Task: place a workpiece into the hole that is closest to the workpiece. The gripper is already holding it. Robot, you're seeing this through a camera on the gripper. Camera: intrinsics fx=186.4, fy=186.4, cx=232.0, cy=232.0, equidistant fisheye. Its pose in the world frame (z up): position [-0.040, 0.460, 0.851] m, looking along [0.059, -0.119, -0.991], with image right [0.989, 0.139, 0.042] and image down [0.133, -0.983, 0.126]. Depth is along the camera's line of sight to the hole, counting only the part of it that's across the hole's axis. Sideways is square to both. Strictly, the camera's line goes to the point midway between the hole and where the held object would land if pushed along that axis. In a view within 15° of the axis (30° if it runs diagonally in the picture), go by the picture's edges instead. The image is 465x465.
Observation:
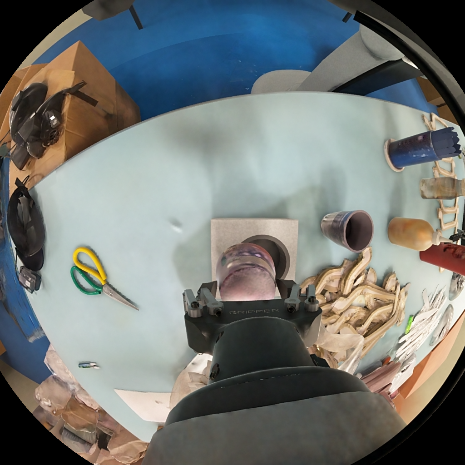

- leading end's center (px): (245, 271)
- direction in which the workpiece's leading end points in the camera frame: [0.01, -0.20, 0.98]
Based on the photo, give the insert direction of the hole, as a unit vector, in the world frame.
[0.00, 0.00, -1.00]
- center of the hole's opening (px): (261, 264)
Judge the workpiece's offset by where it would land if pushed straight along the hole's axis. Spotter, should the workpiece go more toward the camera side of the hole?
No
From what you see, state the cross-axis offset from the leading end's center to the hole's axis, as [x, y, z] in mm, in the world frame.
[29.7, 1.8, 0.0]
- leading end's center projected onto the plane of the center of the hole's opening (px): (242, 264)
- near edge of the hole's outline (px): (250, 241)
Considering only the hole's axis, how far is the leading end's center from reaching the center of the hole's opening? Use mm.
Can't tell exactly at this size: roughly 9 to 40 mm. A closer look would help.
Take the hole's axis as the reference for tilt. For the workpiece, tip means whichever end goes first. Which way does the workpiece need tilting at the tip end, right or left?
Left
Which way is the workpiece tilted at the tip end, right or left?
Right
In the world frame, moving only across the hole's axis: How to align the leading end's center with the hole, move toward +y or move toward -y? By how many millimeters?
2 mm +y
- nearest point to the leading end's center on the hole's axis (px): (265, 272)
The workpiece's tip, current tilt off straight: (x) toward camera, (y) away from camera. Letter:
x
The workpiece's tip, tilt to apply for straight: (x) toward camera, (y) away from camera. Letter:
y
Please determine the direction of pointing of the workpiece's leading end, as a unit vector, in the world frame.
[0.04, 0.08, -1.00]
